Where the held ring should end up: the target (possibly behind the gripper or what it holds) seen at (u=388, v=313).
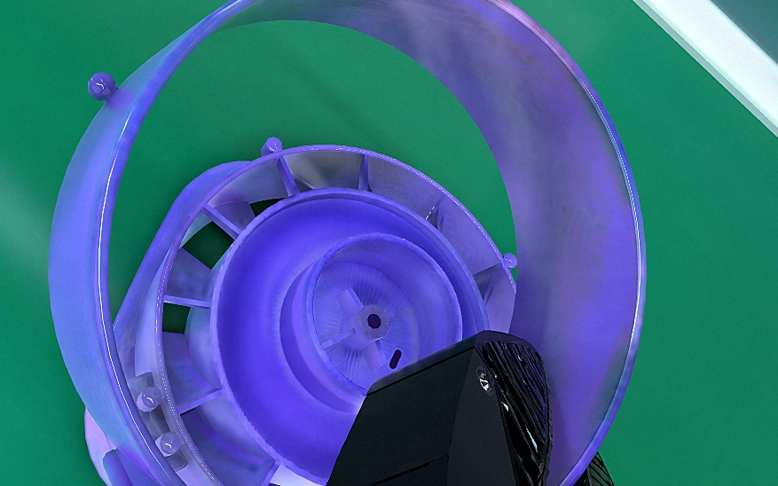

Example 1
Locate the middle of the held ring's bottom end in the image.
[317, 260]

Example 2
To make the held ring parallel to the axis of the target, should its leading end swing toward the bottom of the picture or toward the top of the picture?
down

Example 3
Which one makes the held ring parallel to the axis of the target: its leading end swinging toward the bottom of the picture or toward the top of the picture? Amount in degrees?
18 degrees down

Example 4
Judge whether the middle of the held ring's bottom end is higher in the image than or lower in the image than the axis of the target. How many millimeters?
5 mm higher

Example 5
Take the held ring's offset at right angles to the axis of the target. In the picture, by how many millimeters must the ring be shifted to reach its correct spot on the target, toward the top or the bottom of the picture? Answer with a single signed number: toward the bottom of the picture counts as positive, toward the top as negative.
+5 mm

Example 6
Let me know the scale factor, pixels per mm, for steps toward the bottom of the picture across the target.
3.4

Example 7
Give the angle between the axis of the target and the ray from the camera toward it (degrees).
30

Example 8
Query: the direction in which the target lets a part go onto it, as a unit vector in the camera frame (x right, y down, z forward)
[-0.37, 0.37, 0.85]

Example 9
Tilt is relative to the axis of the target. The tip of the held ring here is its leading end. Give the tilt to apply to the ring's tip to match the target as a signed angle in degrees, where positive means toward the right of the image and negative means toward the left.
+3°

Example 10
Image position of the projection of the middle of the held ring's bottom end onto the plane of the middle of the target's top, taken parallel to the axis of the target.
[289, 284]

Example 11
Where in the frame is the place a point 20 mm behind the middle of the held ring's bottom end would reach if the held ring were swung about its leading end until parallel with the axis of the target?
[349, 233]

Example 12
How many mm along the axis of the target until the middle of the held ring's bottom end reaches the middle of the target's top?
22 mm

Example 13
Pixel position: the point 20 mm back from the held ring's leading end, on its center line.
[351, 261]

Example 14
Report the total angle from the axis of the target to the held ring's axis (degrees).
18
